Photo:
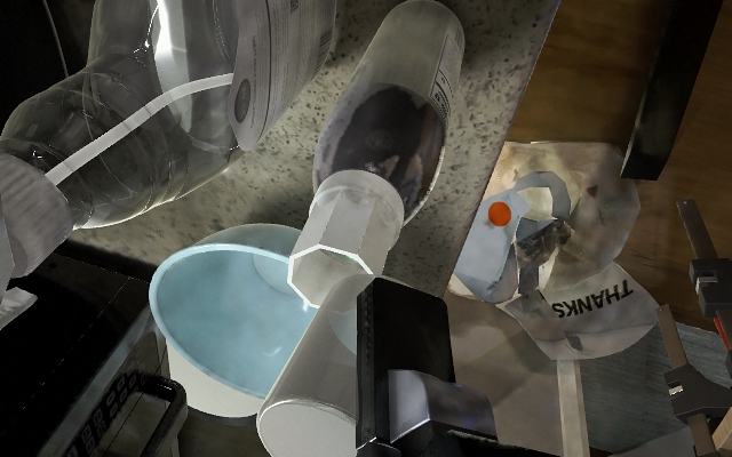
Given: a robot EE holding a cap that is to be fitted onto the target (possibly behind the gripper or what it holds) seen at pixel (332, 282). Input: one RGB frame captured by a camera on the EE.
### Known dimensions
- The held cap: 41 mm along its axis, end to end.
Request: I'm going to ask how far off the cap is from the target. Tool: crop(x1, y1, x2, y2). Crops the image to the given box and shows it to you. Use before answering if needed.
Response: crop(160, 97, 520, 457)
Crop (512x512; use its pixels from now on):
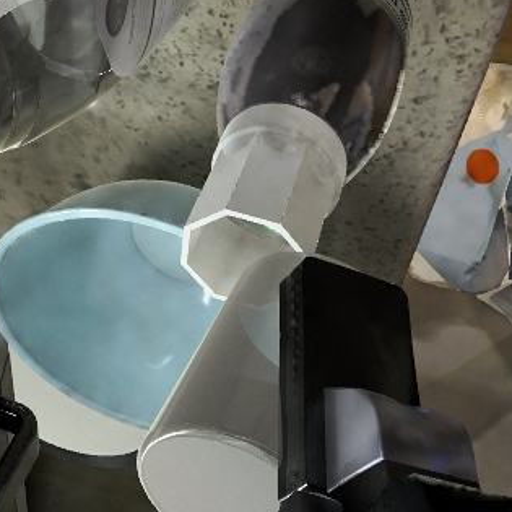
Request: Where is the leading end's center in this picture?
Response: (317, 325)
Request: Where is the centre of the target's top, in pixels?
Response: (244, 263)
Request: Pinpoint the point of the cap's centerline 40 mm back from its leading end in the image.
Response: (233, 502)
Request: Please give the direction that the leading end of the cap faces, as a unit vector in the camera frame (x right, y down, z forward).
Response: [0.34, -0.53, 0.78]
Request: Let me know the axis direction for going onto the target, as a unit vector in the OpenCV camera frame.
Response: [0.21, -0.62, 0.75]
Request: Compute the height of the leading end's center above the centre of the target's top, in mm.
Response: 15 mm
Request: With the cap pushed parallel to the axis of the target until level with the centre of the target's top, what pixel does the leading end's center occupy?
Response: (330, 270)
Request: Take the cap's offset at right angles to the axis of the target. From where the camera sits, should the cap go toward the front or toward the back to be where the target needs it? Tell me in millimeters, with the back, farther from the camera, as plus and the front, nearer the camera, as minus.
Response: +6 mm
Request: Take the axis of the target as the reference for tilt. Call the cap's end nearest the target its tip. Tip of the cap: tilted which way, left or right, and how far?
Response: 9° to the right
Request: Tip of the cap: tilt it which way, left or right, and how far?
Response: 9° to the left
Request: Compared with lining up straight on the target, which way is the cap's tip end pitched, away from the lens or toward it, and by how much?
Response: Away from the lens, 3°
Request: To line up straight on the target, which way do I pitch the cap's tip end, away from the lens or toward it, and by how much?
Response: Toward the lens, 3°
